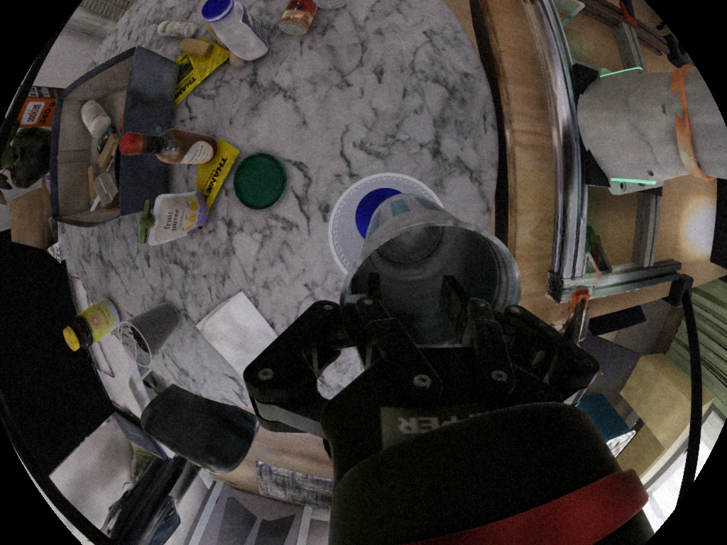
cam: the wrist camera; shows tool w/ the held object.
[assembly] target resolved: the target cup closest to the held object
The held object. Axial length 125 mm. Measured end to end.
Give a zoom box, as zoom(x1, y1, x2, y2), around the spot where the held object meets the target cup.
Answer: zoom(310, 100, 550, 340)
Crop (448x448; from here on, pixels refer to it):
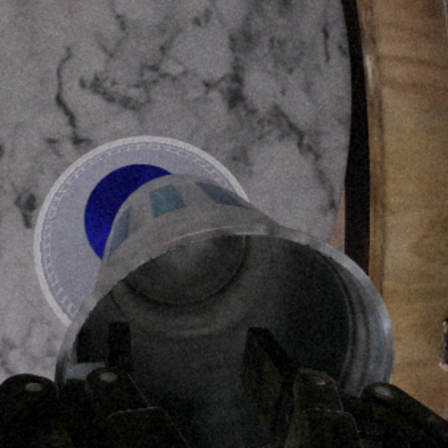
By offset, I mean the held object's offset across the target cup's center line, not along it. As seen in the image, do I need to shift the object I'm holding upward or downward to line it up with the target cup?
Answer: downward
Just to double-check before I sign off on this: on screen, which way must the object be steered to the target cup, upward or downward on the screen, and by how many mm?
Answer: Downward, 7.5 mm
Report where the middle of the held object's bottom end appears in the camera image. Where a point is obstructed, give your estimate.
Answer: (180, 240)
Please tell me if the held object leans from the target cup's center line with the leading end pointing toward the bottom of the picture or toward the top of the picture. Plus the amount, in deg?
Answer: 11.0° up
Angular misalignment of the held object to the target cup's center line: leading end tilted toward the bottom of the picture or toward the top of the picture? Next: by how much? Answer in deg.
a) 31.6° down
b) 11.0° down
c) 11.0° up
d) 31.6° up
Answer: c
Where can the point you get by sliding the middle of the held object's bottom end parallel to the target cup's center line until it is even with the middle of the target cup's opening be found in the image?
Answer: (178, 237)
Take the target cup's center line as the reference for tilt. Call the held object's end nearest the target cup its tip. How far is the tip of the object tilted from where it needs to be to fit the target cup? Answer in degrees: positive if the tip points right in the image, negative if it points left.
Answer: -1.6°
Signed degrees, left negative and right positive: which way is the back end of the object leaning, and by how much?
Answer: +1.6°
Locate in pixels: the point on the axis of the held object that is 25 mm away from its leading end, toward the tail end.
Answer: (187, 260)
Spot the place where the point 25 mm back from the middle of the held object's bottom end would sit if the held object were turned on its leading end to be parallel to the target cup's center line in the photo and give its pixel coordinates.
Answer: (186, 249)
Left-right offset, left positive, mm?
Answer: -15.1 mm
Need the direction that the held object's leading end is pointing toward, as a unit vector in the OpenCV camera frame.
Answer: [0.02, -0.49, 0.87]
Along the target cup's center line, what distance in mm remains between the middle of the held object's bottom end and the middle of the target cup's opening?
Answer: Unclear from nearly end-on: probably 0 to 12 mm. A side view would settle it.
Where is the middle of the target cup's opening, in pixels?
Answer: (147, 251)
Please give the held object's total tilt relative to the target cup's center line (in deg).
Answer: 11.2
